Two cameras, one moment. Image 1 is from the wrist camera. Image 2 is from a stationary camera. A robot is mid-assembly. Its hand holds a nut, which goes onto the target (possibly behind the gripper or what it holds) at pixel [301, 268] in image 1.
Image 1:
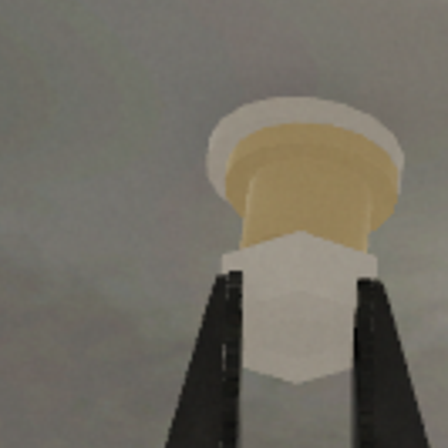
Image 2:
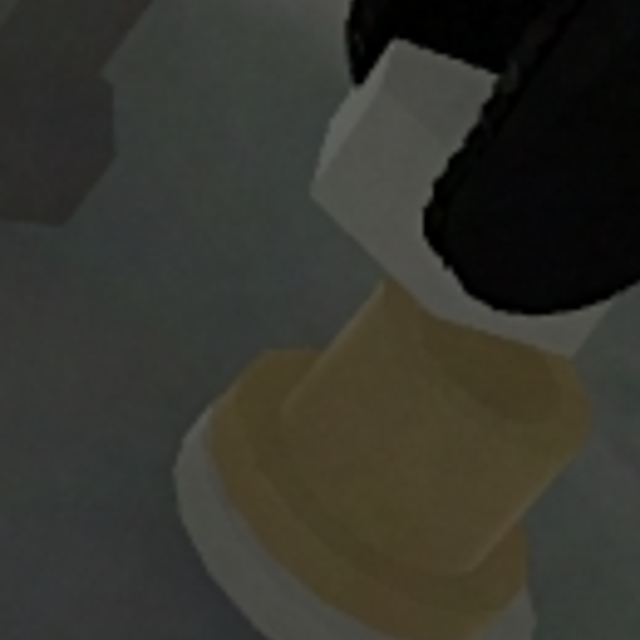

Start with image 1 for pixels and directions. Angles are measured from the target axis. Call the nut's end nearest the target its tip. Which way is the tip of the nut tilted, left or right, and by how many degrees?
Left, 5.2 degrees
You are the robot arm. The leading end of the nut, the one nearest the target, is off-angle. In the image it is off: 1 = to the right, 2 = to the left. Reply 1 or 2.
2
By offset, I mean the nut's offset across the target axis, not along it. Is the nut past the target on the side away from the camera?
No
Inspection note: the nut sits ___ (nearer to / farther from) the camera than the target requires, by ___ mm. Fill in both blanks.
Nearer to, 5 mm
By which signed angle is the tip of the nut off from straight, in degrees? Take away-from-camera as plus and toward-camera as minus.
+1.6°
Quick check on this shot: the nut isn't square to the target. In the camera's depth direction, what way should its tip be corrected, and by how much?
Toward the camera, 1.6°
